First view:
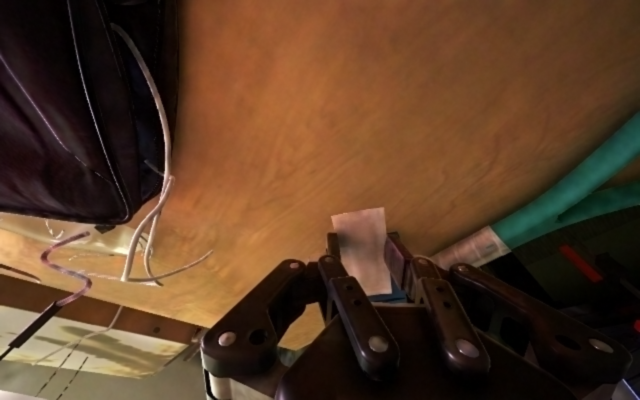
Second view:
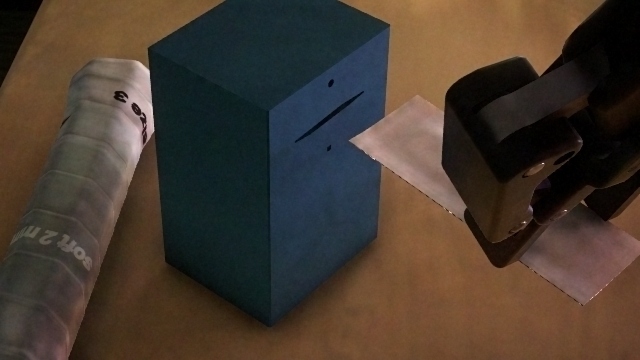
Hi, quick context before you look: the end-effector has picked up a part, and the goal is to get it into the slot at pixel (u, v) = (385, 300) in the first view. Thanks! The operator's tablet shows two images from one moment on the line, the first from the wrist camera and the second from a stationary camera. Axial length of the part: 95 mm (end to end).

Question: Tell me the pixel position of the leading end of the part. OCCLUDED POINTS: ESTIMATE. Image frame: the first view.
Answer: (371, 295)
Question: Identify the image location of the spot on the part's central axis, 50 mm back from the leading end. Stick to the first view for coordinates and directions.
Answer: (365, 257)
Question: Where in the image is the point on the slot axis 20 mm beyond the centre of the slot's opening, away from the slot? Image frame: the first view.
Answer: (383, 290)
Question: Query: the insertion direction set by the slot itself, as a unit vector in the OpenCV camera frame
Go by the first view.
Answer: [0.28, 0.74, 0.61]
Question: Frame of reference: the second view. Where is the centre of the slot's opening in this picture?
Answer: (330, 116)
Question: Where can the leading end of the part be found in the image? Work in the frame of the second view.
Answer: (383, 117)
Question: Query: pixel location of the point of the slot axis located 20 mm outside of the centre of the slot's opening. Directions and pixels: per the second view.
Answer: (376, 140)
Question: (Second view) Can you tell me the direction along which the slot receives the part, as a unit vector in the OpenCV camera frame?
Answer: [-0.77, -0.42, 0.48]
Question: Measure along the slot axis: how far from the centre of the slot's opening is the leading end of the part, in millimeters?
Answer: 14.2 mm
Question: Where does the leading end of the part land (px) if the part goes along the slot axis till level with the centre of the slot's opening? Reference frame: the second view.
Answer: (350, 101)
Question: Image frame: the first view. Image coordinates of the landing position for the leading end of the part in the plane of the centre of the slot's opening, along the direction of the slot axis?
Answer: (373, 302)
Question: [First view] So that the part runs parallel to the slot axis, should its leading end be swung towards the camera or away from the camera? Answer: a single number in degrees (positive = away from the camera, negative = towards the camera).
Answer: 6
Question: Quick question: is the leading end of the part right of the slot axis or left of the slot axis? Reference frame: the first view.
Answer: left
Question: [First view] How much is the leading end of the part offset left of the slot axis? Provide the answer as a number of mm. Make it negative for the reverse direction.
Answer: 11.2
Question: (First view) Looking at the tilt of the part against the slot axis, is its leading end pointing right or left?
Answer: left
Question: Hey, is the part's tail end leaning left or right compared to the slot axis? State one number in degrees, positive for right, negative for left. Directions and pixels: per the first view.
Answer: 4
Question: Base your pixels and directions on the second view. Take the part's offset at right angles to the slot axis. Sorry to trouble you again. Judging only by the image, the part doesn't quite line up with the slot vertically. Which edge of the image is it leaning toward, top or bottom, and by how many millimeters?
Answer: Top, 7.8 mm
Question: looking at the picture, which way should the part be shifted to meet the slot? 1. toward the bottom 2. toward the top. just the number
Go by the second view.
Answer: 1
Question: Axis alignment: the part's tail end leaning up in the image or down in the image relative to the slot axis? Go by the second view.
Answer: down
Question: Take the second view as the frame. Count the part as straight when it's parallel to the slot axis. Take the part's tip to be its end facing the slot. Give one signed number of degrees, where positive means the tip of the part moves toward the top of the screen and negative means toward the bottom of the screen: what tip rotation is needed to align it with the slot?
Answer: -7
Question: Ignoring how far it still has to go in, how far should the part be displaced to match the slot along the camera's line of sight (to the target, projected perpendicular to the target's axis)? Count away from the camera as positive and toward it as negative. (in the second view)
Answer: -8.1 mm
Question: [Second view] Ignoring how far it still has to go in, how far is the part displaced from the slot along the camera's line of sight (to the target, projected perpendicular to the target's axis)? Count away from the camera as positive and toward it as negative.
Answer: +8.1 mm
